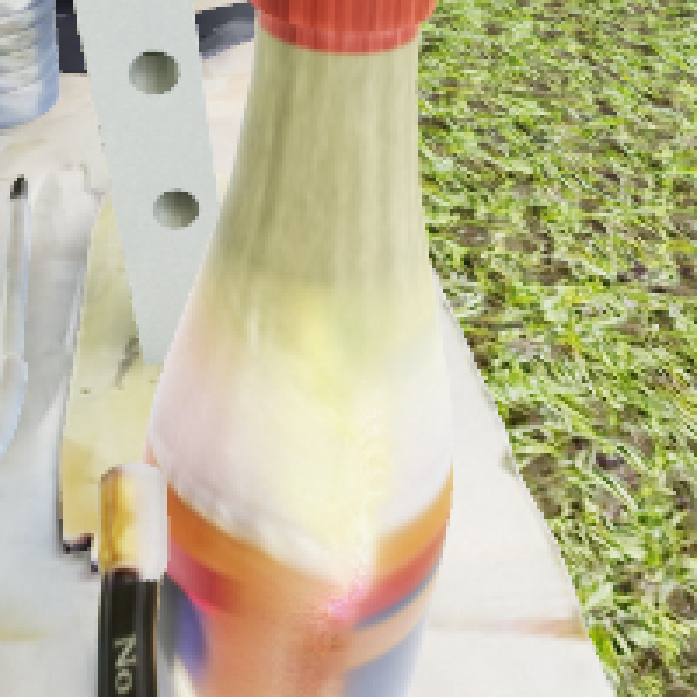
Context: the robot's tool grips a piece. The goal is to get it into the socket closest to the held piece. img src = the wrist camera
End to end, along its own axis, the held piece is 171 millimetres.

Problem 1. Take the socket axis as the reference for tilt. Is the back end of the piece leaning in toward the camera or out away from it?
away
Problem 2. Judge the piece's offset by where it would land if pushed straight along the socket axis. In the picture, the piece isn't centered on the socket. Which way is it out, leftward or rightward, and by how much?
Leftward, 8 mm
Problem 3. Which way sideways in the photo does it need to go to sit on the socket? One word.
right
